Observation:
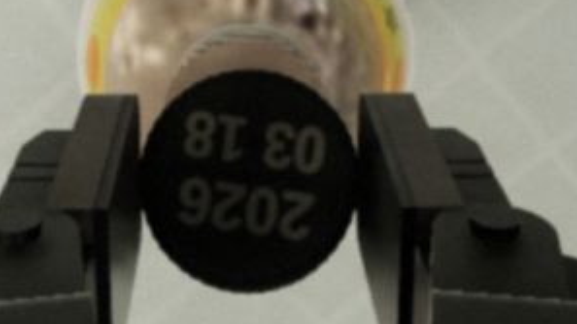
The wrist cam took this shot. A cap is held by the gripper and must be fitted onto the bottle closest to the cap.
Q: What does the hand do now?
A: Swing the cap's tail end 18.2° down in the image, pivoting on its leading end. Shift the cap 6 mm up in the image. Then slide it straight on.
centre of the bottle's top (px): x=246, y=123
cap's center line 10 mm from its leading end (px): x=249, y=178
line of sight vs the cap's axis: 2.9°
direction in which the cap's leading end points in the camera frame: [-0.02, 0.20, 0.98]
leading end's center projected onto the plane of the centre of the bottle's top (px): x=248, y=164
